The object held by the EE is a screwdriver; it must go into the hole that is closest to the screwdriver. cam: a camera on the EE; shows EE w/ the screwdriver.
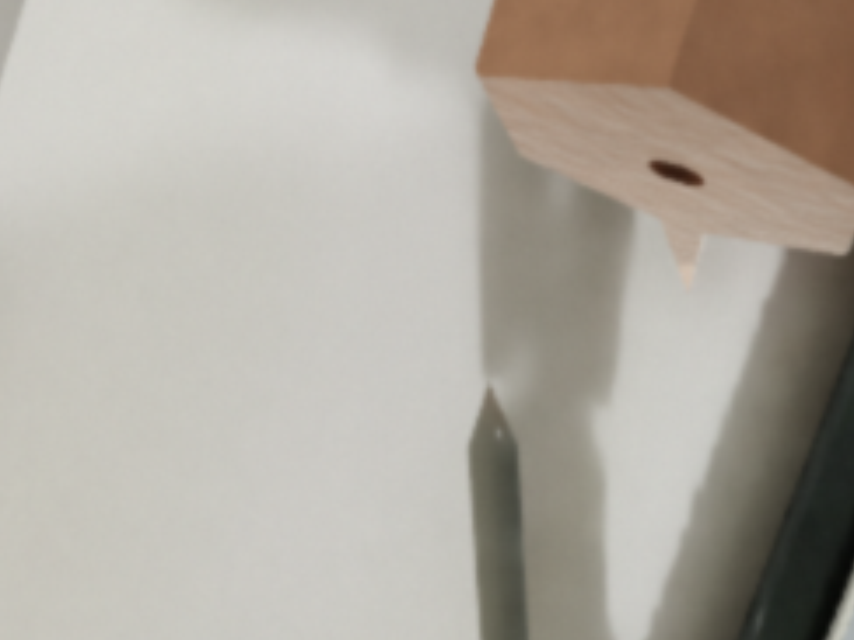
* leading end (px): (488,380)
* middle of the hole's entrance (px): (676,173)
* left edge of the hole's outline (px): (648,163)
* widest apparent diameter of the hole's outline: 60 px
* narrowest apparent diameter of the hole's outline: 17 px
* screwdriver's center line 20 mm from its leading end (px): (499,564)
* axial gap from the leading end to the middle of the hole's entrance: 27 mm
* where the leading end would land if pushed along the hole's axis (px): (567,121)
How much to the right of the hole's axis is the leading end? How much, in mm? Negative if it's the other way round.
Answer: -13
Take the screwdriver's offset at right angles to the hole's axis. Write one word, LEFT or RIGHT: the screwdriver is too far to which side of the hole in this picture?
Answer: LEFT
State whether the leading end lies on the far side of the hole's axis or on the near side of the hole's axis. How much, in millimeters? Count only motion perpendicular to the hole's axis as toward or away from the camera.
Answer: near side, 4 mm
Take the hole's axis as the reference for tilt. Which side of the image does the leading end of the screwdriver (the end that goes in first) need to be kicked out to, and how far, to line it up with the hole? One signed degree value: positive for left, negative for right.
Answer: -21°
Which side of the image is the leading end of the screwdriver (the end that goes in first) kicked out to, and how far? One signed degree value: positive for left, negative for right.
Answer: 21°
